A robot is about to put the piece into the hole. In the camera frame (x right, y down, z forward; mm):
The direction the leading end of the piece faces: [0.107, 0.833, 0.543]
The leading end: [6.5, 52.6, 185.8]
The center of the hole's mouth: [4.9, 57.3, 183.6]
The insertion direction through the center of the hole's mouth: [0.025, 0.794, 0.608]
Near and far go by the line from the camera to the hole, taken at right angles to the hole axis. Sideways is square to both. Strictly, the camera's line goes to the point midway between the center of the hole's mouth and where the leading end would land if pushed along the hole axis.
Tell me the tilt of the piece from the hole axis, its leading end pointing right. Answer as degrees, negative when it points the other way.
+5
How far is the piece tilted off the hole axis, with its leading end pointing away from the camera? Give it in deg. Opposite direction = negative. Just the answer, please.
-4
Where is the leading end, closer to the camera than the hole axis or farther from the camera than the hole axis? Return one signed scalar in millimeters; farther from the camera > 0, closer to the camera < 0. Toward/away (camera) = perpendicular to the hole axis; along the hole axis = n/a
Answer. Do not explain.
+4.6
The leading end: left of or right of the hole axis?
Right
